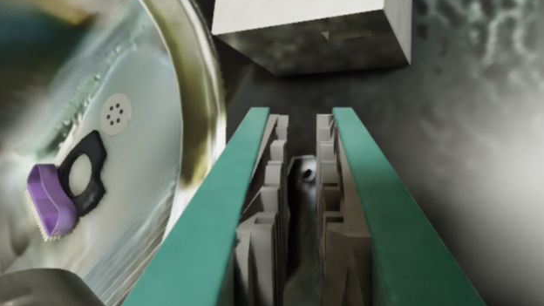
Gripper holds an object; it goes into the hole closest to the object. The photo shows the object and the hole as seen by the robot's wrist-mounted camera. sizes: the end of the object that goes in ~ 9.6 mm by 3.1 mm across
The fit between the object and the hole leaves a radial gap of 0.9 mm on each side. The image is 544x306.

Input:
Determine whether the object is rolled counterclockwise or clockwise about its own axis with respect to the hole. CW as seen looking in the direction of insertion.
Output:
Clockwise

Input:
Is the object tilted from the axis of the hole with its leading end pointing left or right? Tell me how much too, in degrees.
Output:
Right, 1 degree

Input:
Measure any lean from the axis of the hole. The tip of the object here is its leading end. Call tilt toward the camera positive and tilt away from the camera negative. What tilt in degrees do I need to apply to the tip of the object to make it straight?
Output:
-14°

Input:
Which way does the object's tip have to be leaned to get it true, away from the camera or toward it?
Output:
Away

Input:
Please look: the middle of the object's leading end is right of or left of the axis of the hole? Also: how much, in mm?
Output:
Left, 7 mm

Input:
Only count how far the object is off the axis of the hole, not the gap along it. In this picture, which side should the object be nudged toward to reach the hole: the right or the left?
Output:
It should be nudged toward the right.

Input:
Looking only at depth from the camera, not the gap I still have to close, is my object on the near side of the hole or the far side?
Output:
It's on the near side.

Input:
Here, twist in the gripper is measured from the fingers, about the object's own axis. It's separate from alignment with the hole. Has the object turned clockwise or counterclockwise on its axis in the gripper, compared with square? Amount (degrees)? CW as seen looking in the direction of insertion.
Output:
Clockwise, 12 degrees
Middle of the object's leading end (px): (307, 155)
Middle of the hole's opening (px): (347, 33)
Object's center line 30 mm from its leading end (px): (298, 286)
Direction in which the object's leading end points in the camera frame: [0.07, -1.00, -0.07]
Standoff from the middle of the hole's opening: 30 mm
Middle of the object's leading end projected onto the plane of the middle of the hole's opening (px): (316, 28)
